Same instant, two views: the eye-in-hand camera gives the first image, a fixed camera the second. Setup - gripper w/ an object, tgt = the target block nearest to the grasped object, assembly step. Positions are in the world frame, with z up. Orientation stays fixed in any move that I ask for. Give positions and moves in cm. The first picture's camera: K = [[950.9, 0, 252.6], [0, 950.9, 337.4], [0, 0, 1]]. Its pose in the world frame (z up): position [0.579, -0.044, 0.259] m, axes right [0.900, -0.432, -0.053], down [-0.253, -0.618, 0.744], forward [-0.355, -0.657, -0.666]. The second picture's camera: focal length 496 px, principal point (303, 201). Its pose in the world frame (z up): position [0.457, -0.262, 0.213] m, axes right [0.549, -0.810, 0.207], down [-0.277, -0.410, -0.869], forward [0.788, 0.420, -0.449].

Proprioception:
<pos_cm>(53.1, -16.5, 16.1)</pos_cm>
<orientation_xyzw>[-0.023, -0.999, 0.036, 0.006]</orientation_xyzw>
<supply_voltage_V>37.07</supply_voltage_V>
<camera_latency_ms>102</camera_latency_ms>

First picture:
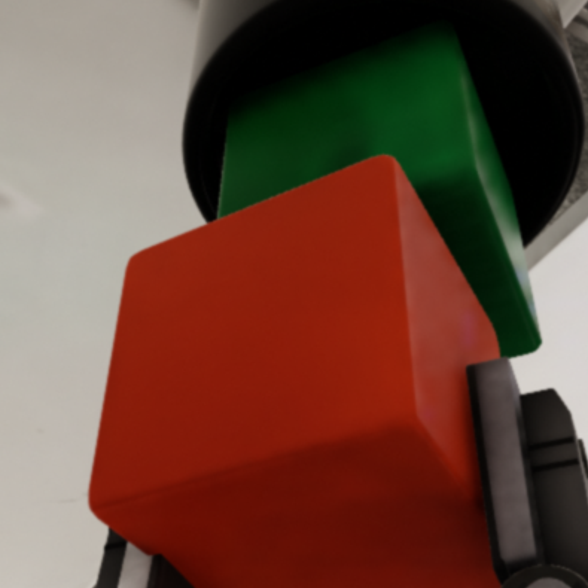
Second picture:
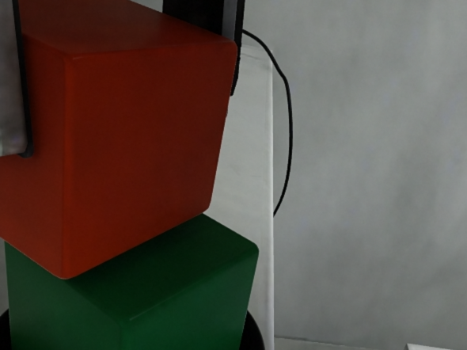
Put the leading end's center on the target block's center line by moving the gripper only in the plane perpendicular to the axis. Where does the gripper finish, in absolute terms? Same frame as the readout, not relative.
(53.9, -17.9, 16.1)

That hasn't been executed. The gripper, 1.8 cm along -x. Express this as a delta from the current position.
(-1.8, 0.0, 0.0)
